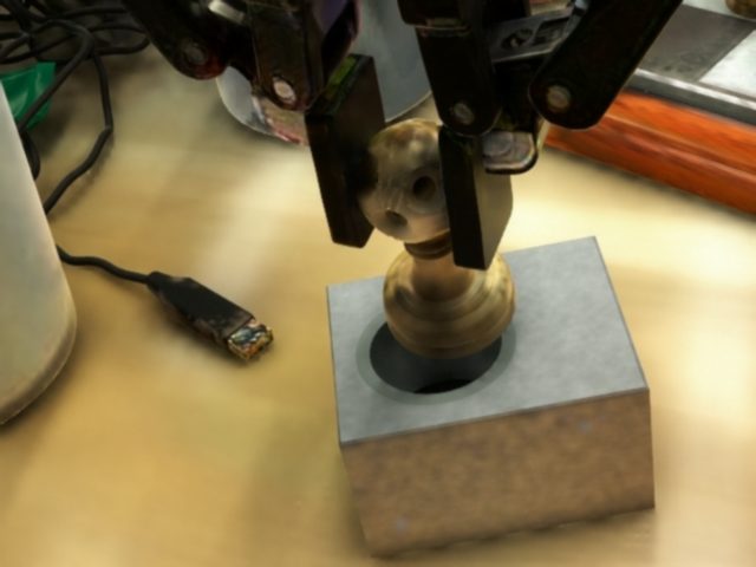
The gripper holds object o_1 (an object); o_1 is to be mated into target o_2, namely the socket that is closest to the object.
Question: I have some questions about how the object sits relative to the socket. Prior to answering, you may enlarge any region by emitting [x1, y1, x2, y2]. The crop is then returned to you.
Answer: [230, 0, 680, 450]
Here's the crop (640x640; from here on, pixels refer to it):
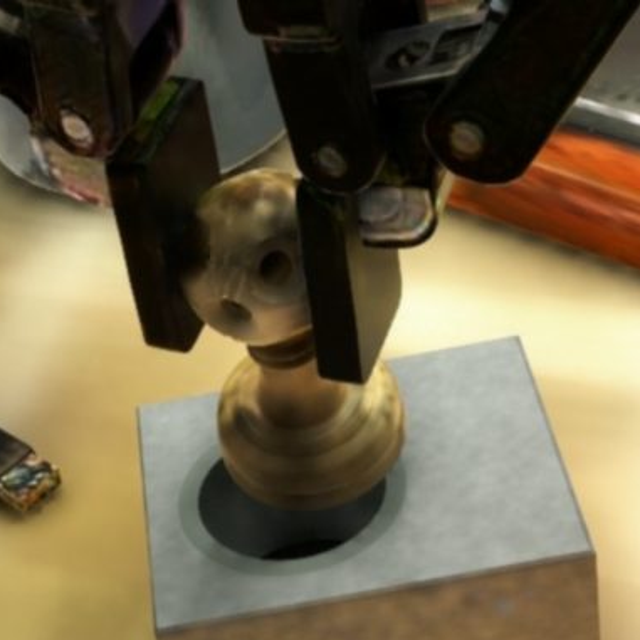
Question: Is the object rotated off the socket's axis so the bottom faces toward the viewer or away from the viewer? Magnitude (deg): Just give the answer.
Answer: 12 degrees away
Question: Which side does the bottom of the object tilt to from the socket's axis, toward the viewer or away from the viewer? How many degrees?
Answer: 12 degrees away
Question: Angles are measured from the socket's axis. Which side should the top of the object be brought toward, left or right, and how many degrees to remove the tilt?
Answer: Right, 3°
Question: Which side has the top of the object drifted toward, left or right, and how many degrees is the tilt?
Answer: Left, 3°
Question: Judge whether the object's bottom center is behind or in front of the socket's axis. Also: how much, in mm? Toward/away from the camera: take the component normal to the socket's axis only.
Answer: 3.8 mm behind
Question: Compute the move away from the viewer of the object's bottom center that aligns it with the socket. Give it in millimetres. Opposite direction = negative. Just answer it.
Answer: -3.8
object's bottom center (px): (313, 432)
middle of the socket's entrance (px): (291, 491)
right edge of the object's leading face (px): (406, 412)
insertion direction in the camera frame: [0.17, 0.75, 0.64]
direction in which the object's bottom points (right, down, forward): [0.20, 0.58, 0.79]
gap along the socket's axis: 8.6 mm
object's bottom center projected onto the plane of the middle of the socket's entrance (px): (320, 469)
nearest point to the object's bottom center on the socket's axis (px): (284, 454)
